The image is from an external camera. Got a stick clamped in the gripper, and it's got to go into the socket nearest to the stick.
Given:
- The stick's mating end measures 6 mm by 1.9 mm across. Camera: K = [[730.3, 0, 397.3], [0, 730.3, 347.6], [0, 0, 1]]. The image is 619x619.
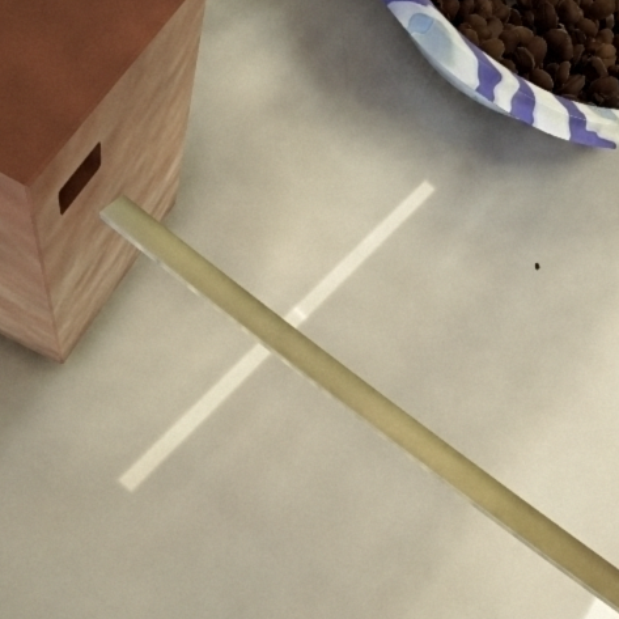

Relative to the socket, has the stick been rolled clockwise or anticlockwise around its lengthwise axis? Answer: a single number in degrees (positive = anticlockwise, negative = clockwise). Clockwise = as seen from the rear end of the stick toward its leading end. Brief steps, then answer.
Across its leading end, its midline runs from x=99, y=216 to x=123, y=196
Matched to the socket, that would run from x=99, y=216 to x=123, y=195
So it's rolled about 1° clockwise
=> -1

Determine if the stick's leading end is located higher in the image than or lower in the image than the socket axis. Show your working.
Leading end at x=111, y=206, socket at x=80, y=178
Gap along the axis ≈ 5.6 mm
Pushed straight in, it lands at x=79, y=188
Its miss has a component of 9.0 px toward the bottom of the picture
Scale that way ≈ 6.3 px/mm
Offset = 9.0 / 6.3 = 1.4 mm
=> Lower

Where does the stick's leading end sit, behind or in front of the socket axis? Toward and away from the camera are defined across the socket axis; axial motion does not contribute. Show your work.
Leading end at x=111, y=206, socket at x=80, y=178
Gap along the axis ≈ 5.6 mm
Pushed straight in, it lands at x=79, y=188
Its miss has a component of 3.6 px away from the viewer
Scale that way ≈ 2.05 px/mm
Offset = 3.6 / 2.05 = 1.8 mm
=> Behind

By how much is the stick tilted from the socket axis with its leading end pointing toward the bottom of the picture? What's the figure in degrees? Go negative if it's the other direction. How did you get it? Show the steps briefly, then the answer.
Leading end at x=111, y=206
50 mm back along its center line: x=363, y=385
If it were straight, that would be at x=380, y=354
The difference has a component of 33.5 px toward the bottom of the picture
At about 6.1 px/mm, that's 33.5 / 6.1 = 5.5 mm
Its rear end leans asin(5.5 / 50) = 6° that way, so its leading end points toward the top of the picture
=> -6

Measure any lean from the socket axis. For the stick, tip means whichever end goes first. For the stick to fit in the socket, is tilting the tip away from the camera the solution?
No
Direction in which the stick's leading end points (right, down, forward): [-0.81, -0.57, 0.07]
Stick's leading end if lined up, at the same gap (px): x=113, y=196
